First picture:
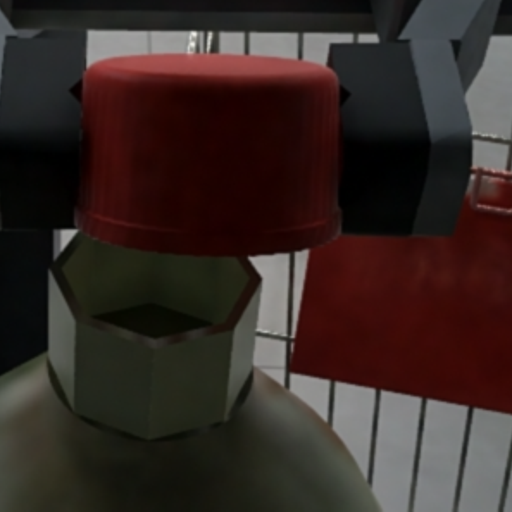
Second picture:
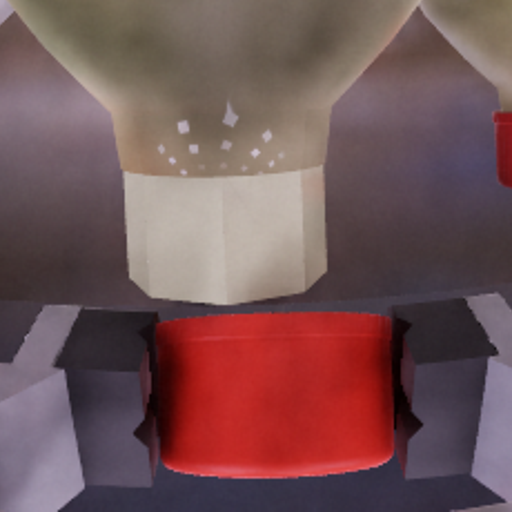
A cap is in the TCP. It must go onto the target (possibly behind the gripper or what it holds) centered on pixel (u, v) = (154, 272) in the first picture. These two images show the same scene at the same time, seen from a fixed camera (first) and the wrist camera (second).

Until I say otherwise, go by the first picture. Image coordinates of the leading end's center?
(206, 225)
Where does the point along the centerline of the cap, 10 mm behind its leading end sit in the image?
(208, 140)
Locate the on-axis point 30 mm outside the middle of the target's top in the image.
(166, 58)
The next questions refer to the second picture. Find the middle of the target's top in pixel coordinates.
(226, 276)
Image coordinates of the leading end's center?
(273, 327)
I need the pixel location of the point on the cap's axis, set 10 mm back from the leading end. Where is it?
(275, 401)
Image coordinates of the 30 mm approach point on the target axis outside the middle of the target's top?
(237, 473)
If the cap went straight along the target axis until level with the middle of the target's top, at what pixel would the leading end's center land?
(271, 275)
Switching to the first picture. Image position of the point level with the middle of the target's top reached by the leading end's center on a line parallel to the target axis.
(202, 272)
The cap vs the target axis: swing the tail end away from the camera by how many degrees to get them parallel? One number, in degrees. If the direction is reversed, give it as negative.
-25.5
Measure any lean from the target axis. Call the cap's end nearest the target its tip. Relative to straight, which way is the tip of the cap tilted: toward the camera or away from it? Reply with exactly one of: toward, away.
toward
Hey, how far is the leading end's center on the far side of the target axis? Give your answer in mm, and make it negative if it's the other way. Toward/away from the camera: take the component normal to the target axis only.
1
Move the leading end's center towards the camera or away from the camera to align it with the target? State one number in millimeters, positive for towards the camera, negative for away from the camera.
1
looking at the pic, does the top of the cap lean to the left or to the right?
left
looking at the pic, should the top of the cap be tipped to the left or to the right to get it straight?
right
